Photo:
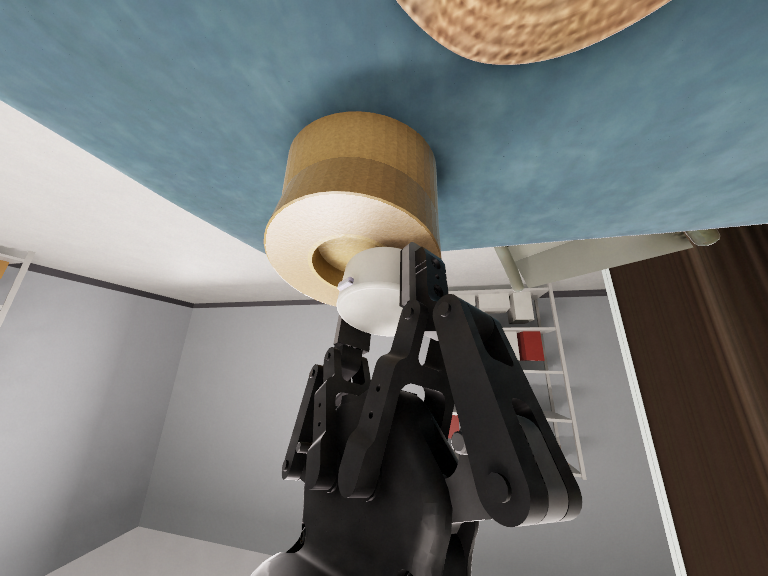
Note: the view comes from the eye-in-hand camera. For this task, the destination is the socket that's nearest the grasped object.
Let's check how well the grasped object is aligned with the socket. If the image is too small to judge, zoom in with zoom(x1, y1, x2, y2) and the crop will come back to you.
zoom(260, 150, 510, 400)
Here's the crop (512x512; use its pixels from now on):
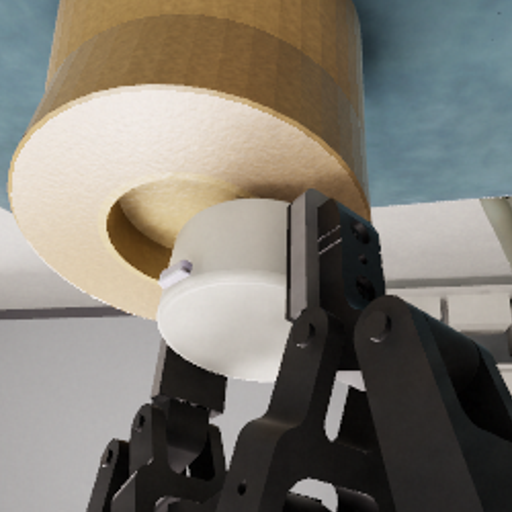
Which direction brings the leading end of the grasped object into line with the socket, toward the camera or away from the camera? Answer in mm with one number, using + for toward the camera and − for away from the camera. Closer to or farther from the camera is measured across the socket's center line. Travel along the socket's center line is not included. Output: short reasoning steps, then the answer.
Leading end at (262, 263), socket at (192, 242)
Gap along the axis ≈ 10.6 mm
Pushed straight in, it lands at (264, 236)
Its miss has a component of 14.9 px toward the camera
Scale that way ≈ 1.97 px/mm
Offset = 14.9 / 1.97 = 7.6 mm
Answer: -7.6
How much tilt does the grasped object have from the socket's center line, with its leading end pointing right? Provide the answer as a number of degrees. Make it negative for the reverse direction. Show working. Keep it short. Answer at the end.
Leading end at (262, 263)
20 mm back along its center line: (256, 317)
If it were straight, that would be at (258, 319)
The difference has a component of 2.5 px left
At about 3.53 px/mm, that's 2.5 / 3.53 = 0.7 mm
Its rear end leans asin(0.7 / 20) = 2° that way, so its leading end points right
Answer: 2
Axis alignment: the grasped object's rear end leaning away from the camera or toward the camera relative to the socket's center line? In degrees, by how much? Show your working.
Leading end at (262, 263)
20 mm back along its center line: (256, 317)
If it were straight, that would be at (258, 319)
The difference has a component of 1.4 px toward the camera
At about 1.84 px/mm, that's 1.4 / 1.84 = 0.8 mm
Its rear end leans asin(0.8 / 20) = 2° that way, so its leading end points away from the camera
Answer: toward, 2°
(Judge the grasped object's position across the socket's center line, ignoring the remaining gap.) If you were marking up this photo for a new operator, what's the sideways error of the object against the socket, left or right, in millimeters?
Right, 22.9 mm
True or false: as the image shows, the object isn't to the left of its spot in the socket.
True
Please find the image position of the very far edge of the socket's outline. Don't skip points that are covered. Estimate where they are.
(190, 289)
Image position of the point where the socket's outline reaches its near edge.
(194, 180)
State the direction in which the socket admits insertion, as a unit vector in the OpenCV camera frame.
[0.07, -0.82, 0.57]
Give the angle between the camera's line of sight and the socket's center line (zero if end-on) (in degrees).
52°
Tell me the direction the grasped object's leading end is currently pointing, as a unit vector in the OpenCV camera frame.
[0.10, -0.79, 0.60]
